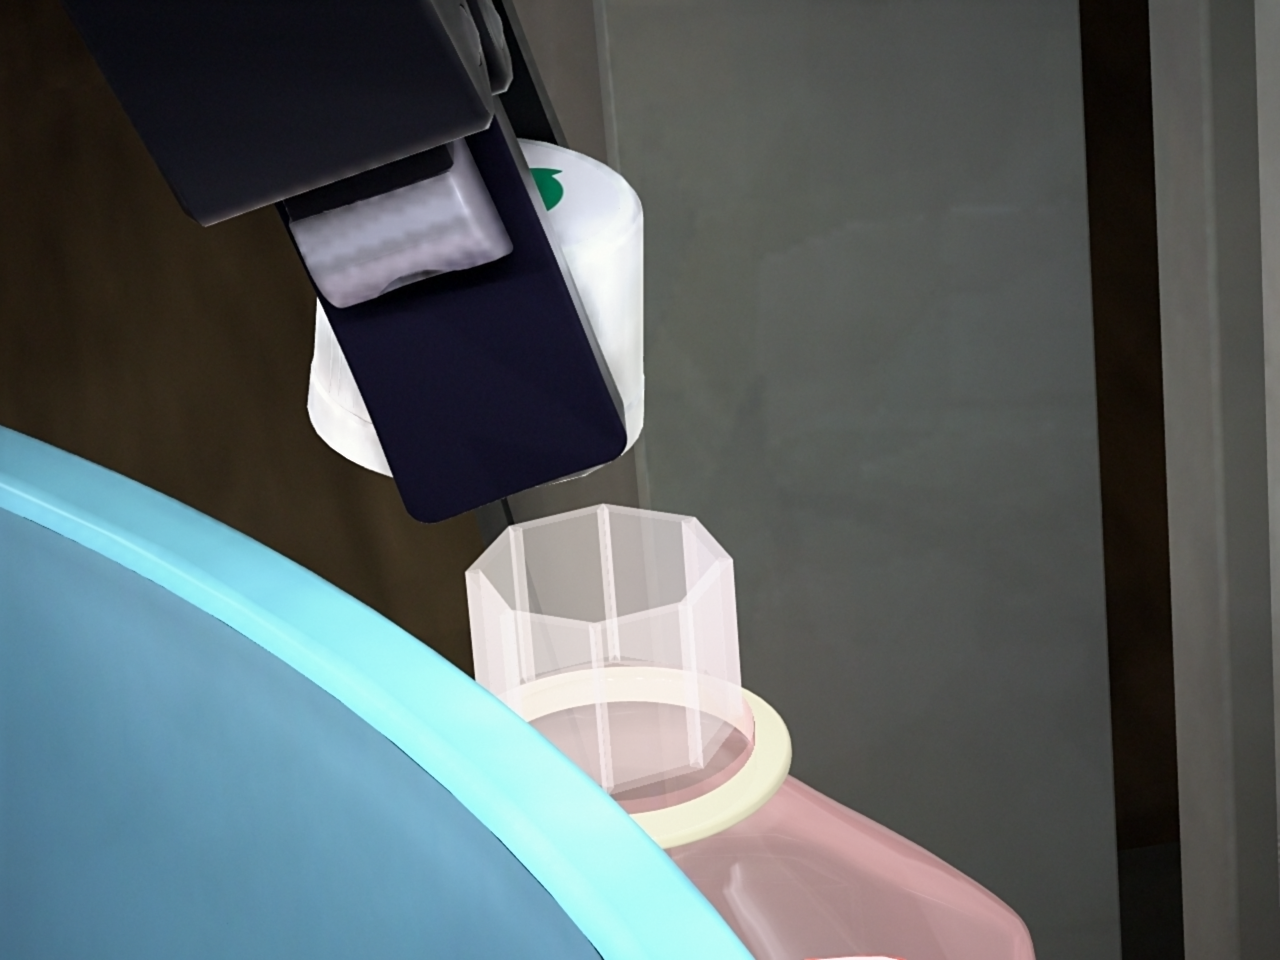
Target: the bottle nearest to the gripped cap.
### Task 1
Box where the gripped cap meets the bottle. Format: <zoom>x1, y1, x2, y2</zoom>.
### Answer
<zoom>160, 0, 890, 730</zoom>
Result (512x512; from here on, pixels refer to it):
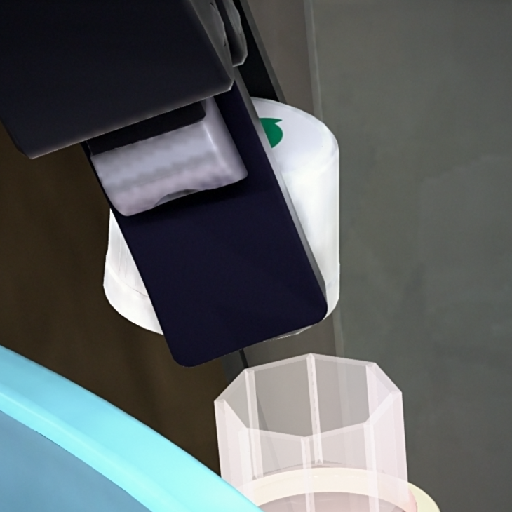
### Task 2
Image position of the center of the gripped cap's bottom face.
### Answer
[221, 294]
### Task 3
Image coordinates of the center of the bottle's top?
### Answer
[307, 396]
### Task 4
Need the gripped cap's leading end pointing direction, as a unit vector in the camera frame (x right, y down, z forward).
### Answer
[-0.04, 0.89, 0.45]
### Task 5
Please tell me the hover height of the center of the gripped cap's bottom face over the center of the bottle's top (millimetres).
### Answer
13.1 mm
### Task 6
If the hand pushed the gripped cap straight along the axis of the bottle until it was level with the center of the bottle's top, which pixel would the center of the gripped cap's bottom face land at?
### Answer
[229, 378]
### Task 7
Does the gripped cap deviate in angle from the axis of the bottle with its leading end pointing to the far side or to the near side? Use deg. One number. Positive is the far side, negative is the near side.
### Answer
0
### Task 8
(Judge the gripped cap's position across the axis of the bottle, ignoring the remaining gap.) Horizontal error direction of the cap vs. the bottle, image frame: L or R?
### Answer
L
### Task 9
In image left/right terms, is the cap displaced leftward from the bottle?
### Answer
Yes
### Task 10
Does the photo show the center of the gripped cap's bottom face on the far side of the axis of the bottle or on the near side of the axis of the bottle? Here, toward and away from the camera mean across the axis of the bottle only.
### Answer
far side
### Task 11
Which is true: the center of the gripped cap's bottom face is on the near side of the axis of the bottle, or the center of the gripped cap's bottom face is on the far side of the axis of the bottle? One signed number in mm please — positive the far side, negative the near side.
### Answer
7.1
